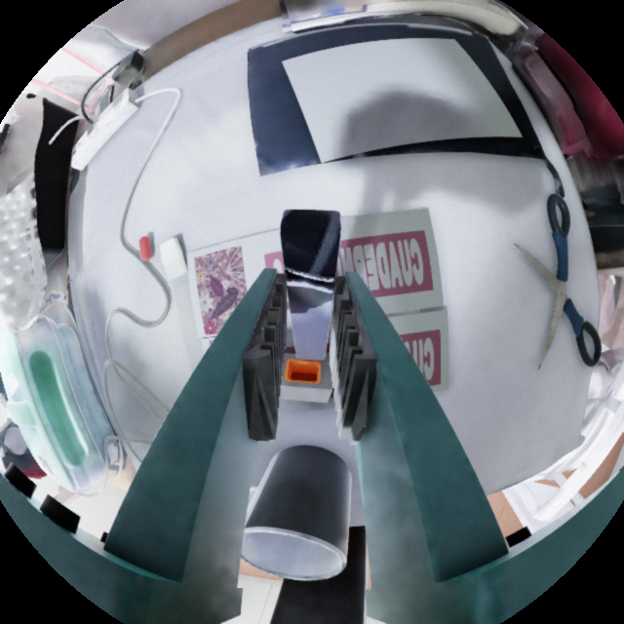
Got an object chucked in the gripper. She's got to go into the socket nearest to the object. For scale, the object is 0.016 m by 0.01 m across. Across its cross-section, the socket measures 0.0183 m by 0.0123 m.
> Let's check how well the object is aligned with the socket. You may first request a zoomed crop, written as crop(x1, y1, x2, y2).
crop(260, 320, 360, 420)
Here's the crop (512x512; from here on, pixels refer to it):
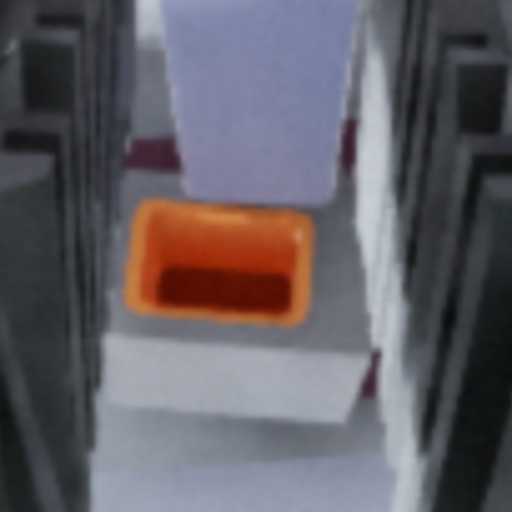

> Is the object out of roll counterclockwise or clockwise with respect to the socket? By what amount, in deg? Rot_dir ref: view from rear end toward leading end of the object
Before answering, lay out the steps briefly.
Across its leading end, its midline runs from (187, 161) to (333, 167)
Matched to the socket, that would run from (187, 159) to (333, 169)
So it's rolled about 2° counterclockwise
Answer: 2 degrees counterclockwise

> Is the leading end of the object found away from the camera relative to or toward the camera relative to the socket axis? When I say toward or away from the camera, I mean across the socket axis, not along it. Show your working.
Leading end at (260, 164), socket at (219, 262)
Gap along the axis ≈ 16.1 mm
Pushed straight in, it lands at (258, 213)
Its miss has a component of 48.0 px away from the camera
Scale that way ≈ 7.76 px/mm
Offset = 48.0 / 7.76 = 6.2 mm
Answer: away

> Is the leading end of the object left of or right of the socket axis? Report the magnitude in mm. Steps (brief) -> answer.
Leading end at (260, 164), socket at (219, 262)
Gap along the axis ≈ 16.1 mm
Pushed straight in, it lands at (258, 213)
Its miss has a component of 39.4 px right
Scale that way ≈ 8.33 px/mm
Offset = 39.4 / 8.33 = 4.7 mm
Answer: 4.7 mm right

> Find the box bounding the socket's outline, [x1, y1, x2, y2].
[137, 208, 299, 317]

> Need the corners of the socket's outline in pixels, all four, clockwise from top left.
(149, 208), (299, 220), (293, 317), (137, 304)

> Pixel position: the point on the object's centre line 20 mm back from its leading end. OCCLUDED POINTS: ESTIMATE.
(260, 88)

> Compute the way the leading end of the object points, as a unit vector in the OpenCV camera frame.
[0.00, 0.51, 0.86]

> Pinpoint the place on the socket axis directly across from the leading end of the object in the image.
(217, 217)

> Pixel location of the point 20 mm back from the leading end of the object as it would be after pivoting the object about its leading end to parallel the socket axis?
(262, 87)

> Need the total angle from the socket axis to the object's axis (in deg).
1
